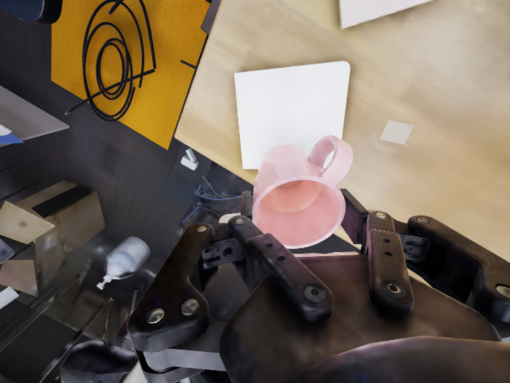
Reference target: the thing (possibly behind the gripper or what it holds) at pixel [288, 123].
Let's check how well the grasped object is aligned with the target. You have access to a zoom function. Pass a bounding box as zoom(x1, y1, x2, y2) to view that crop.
zoom(170, 60, 420, 310)
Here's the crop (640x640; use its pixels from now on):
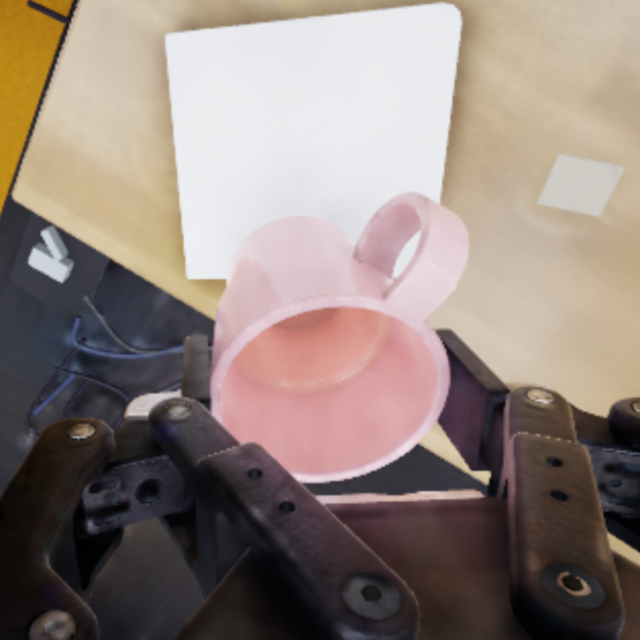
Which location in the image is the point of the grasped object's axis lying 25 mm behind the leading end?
[304, 316]
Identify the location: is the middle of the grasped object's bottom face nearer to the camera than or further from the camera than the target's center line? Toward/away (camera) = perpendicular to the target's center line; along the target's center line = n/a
further
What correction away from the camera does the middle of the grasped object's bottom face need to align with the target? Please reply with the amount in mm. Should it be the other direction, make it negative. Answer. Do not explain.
-32
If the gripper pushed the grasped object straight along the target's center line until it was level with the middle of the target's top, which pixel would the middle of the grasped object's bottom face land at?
[301, 250]
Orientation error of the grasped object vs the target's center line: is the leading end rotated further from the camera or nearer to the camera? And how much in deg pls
1° nearer
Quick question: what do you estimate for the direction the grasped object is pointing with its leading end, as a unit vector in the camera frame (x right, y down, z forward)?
[-0.03, -0.56, 0.83]
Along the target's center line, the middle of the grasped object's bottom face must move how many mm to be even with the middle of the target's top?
Can't tell exactly from nearly end-on: probably 11 to 35 mm. A look from the side would settle it.
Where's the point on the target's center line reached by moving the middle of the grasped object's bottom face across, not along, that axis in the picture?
[295, 181]
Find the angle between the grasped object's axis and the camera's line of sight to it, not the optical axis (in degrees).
30
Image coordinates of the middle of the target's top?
[303, 162]
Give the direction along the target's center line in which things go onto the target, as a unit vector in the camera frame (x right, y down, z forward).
[0.22, -0.48, 0.85]
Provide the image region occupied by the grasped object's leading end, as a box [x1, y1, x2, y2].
[226, 214, 361, 333]
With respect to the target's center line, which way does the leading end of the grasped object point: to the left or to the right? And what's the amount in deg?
15° left
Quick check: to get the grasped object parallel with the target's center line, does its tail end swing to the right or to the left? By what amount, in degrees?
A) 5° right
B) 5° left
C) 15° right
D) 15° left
D
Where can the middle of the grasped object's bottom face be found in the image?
[293, 277]
